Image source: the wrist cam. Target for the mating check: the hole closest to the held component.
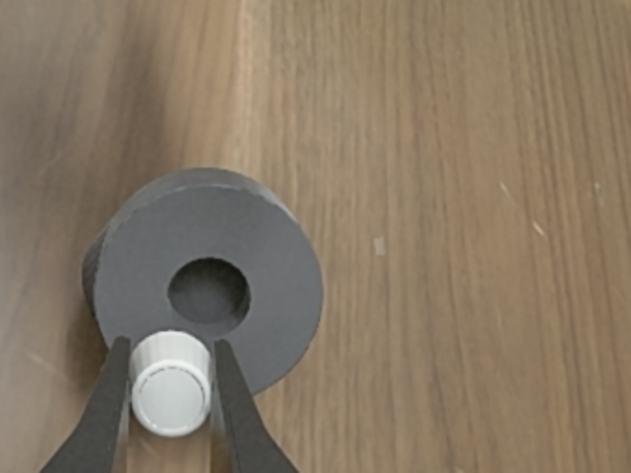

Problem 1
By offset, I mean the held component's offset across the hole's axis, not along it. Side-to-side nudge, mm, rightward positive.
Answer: 9.9 mm
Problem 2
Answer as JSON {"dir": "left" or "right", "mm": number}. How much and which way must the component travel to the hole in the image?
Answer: {"dir": "right", "mm": 9.9}
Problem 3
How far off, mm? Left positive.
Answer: 9.9 mm
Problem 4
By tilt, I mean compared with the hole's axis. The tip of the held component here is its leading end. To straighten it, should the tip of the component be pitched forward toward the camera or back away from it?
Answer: The tip should be pitched forward toward the camera.
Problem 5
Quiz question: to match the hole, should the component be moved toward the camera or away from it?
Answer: Toward it
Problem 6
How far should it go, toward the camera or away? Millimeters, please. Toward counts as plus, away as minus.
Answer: +3.5 mm
